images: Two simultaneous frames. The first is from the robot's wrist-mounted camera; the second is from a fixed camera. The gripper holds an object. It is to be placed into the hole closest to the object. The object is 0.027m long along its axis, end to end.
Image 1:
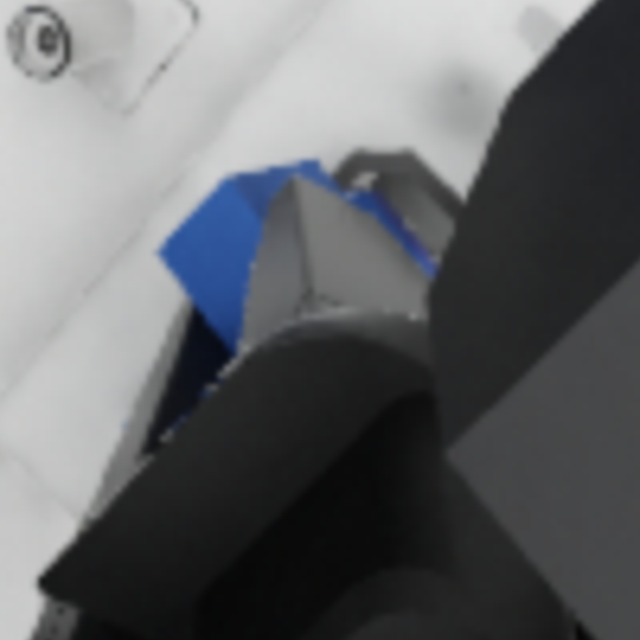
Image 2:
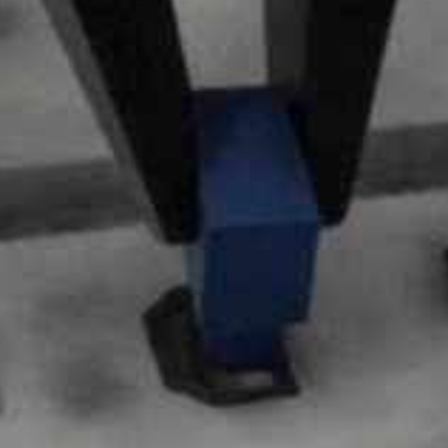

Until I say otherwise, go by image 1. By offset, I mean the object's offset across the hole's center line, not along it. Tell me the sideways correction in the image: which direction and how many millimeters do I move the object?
Right, 1.5 mm
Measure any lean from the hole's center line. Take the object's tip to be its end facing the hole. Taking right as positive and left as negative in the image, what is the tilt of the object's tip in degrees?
8°
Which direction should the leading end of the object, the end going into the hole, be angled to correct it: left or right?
left
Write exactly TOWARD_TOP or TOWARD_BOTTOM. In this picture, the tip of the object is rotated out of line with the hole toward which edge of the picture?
TOWARD_BOTTOM
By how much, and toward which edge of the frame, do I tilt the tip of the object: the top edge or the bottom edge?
7° toward the top edge
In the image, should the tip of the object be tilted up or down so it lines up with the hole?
up
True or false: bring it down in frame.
False
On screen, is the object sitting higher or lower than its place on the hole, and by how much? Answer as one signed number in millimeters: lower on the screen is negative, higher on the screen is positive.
-1.0 mm
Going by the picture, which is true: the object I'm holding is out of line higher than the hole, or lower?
lower
